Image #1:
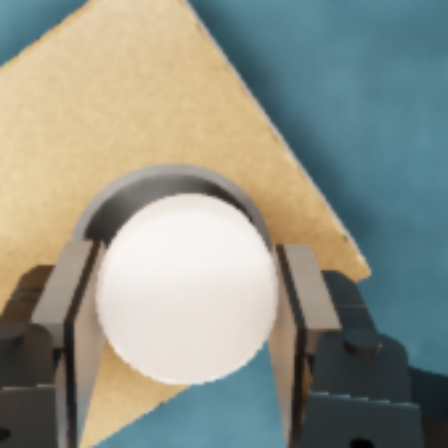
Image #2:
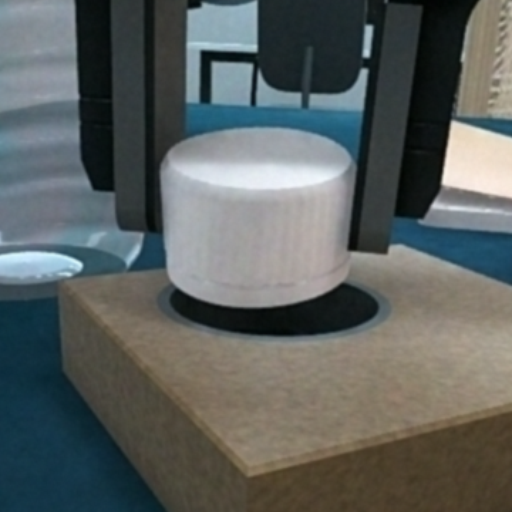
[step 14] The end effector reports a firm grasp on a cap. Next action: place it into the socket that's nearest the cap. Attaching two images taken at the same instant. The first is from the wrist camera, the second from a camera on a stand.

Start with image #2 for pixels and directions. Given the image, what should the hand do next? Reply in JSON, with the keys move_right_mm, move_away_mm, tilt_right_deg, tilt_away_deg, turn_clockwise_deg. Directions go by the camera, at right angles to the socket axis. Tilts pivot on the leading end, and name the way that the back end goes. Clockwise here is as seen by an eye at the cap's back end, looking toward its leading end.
{"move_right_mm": 3.2, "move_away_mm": -0.7, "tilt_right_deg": 1, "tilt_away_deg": 11, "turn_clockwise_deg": 0}
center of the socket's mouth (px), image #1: (170, 260)
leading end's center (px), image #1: (186, 273)
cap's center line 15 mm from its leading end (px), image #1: (186, 291)
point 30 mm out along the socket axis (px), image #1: (168, 328)
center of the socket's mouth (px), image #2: (274, 300)
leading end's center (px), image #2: (257, 266)
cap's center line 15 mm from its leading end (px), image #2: (259, 186)
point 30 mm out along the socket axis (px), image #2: (282, 127)
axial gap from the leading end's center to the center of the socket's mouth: 6 mm
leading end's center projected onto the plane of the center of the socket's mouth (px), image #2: (256, 298)
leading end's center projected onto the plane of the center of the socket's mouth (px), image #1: (186, 262)
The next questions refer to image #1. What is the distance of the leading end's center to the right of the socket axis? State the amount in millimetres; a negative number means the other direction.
3
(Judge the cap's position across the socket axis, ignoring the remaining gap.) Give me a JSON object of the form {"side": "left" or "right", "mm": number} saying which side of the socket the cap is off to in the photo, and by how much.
{"side": "right", "mm": 3}
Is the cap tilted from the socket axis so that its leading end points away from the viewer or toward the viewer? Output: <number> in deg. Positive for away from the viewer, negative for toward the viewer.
11
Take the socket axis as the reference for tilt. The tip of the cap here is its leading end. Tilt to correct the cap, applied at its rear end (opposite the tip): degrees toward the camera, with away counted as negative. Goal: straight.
-11°
